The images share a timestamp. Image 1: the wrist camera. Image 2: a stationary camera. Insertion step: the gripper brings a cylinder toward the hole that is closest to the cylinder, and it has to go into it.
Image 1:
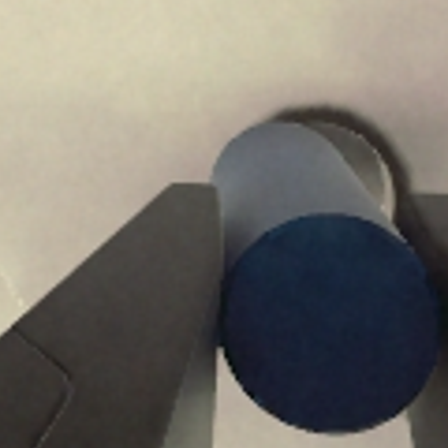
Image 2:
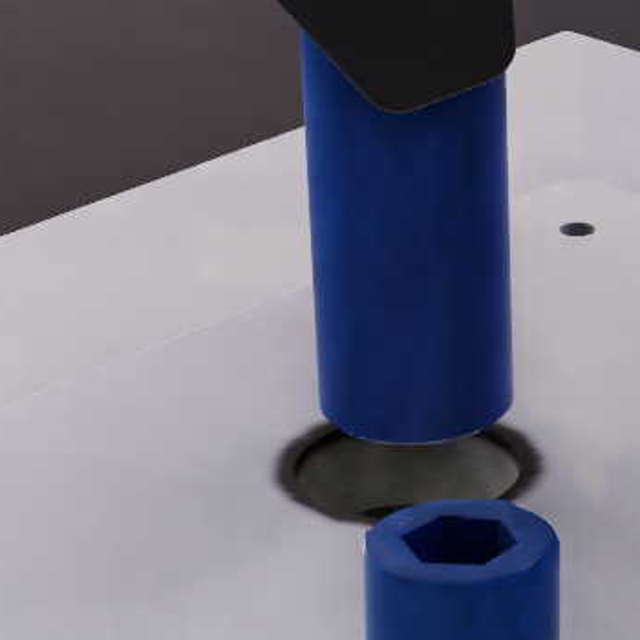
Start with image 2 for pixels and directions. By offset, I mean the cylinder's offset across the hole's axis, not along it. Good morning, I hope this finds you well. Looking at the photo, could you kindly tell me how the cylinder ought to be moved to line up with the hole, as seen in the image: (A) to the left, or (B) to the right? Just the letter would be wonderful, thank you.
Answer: A
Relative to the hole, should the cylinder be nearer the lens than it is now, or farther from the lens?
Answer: Nearer
